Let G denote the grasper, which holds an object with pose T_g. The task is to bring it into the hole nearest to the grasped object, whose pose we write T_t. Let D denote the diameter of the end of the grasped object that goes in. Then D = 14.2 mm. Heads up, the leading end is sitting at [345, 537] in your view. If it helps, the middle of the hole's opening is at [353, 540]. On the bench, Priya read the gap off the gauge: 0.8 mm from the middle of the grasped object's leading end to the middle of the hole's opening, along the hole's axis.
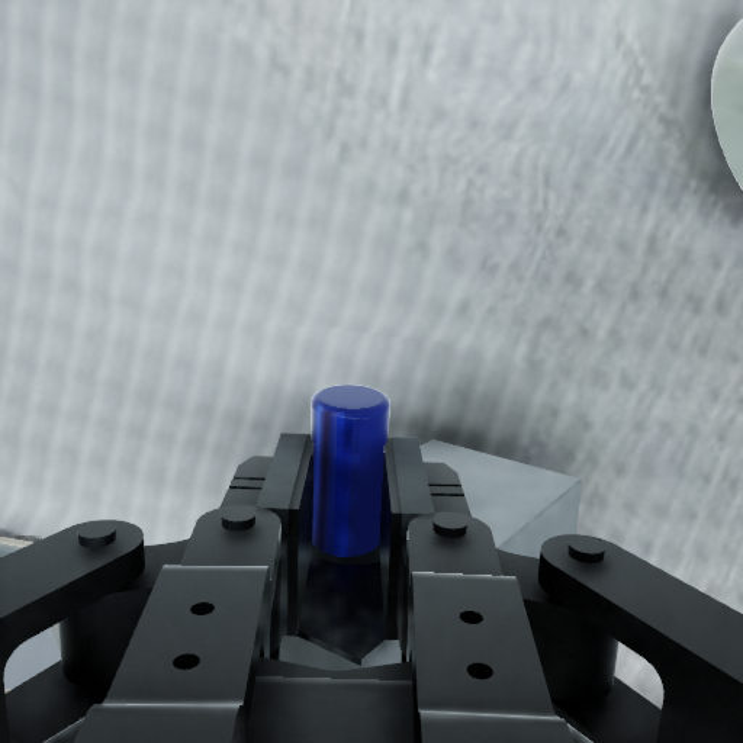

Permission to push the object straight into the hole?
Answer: Not yet. Tilt the object's tail end 4 degrees further from the camera, pivoting on its leading end. Then slide it straight in.
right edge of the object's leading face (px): [381, 538]
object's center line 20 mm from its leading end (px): [349, 446]
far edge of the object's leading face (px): [346, 519]
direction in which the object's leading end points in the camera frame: [-0.04, 0.94, 0.34]
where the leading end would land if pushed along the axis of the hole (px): [345, 541]
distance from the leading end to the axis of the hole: 1.6 mm
